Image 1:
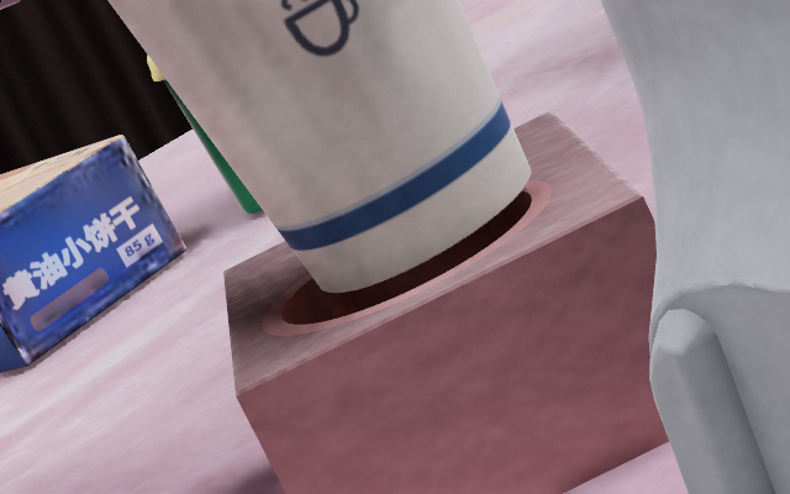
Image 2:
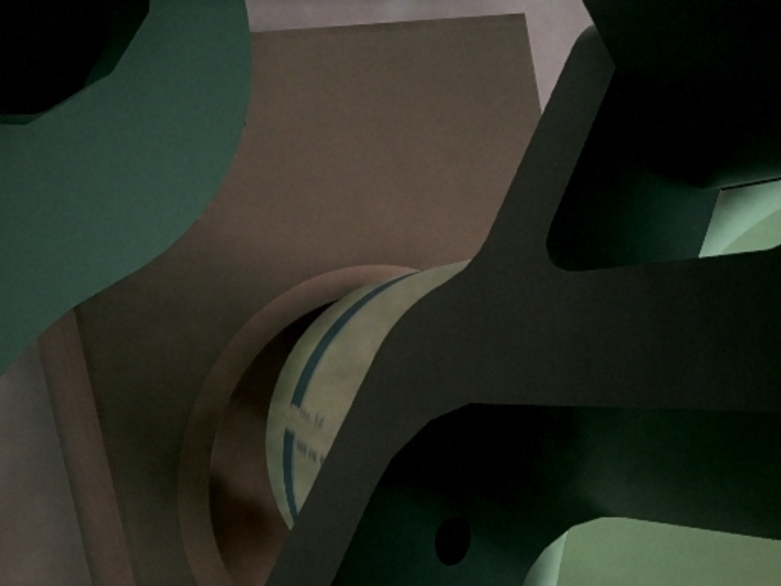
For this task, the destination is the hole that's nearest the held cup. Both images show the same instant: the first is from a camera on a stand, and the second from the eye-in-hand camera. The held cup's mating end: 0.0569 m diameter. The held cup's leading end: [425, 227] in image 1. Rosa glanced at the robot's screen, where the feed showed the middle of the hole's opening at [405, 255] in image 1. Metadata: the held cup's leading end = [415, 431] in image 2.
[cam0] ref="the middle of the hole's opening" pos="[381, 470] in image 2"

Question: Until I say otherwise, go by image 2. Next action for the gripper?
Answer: Tilt the held cup's tail end 3° toward the top of the picture and 3° away from the viewer, pivoting on its leading end. Shift the held cup 8 mm toward the bottom of the picture and 3 mm toward the viewer. Then push it straight in.
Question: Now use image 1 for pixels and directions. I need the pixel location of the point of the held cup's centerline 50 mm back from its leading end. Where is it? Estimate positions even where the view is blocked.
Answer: [309, 25]
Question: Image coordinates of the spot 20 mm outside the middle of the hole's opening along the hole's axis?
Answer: [364, 172]
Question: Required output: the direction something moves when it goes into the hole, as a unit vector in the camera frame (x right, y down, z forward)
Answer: [0.43, 0.88, 0.22]
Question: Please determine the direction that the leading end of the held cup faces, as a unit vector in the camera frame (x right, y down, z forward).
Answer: [0.48, 0.84, 0.24]
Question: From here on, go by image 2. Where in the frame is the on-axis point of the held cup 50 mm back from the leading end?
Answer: [617, 502]
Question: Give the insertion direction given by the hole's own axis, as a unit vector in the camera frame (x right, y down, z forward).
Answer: [-0.49, 0.01, 0.87]
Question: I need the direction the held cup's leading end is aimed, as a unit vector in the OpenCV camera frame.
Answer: [-0.44, -0.02, 0.90]
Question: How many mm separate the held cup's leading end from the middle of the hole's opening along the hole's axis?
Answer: 2 mm
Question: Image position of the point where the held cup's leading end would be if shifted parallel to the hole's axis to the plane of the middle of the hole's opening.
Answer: [407, 429]
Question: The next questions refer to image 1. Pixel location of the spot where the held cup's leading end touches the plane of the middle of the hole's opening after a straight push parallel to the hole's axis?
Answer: [429, 237]
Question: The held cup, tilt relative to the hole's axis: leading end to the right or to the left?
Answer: Right
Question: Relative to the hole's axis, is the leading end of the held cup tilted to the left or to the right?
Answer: Right
